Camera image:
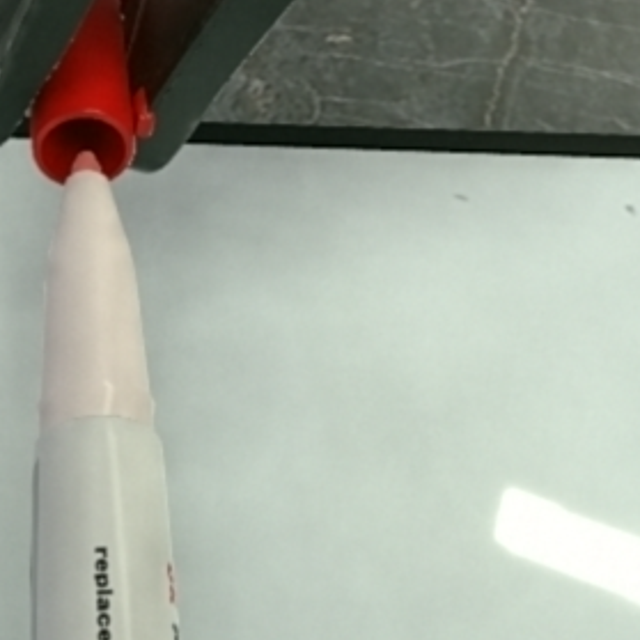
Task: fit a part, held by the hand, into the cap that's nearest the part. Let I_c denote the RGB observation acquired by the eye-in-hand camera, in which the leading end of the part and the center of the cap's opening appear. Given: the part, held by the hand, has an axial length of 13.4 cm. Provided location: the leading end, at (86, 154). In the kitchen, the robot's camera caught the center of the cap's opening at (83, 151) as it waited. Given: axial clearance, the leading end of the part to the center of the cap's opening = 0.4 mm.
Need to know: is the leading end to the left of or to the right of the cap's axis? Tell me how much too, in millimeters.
0.3 mm right
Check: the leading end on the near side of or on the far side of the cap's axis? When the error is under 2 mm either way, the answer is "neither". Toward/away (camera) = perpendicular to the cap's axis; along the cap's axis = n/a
neither
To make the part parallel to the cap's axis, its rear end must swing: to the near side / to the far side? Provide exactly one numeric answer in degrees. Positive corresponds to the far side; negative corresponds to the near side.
-4
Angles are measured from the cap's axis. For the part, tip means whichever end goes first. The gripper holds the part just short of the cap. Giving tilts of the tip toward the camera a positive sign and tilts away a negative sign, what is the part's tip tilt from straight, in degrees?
+4°
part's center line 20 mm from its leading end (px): (92, 315)
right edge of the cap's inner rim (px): (126, 148)
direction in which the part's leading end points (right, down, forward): [-0.07, -0.69, 0.72]
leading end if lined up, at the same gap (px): (83, 153)
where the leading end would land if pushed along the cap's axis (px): (86, 152)
